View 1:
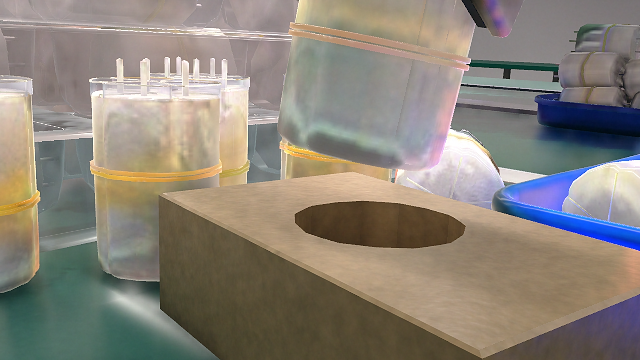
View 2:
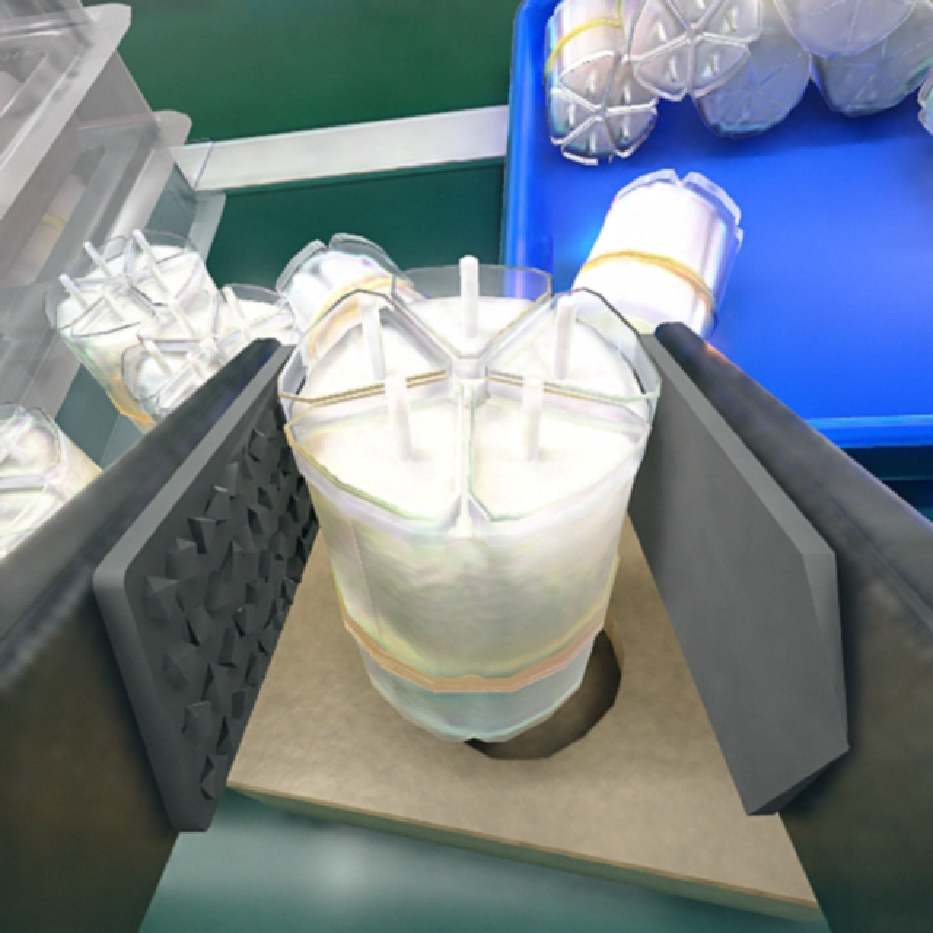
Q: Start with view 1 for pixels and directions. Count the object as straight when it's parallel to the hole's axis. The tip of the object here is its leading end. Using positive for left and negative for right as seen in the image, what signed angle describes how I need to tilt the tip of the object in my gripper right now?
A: -9.1°

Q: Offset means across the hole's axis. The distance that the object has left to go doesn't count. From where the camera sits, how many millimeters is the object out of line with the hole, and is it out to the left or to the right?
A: 6 mm, to the left

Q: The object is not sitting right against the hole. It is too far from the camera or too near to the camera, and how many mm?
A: Too far from the camera, by 1 mm.

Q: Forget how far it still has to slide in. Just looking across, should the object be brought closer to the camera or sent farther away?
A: closer

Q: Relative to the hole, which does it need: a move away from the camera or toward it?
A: toward
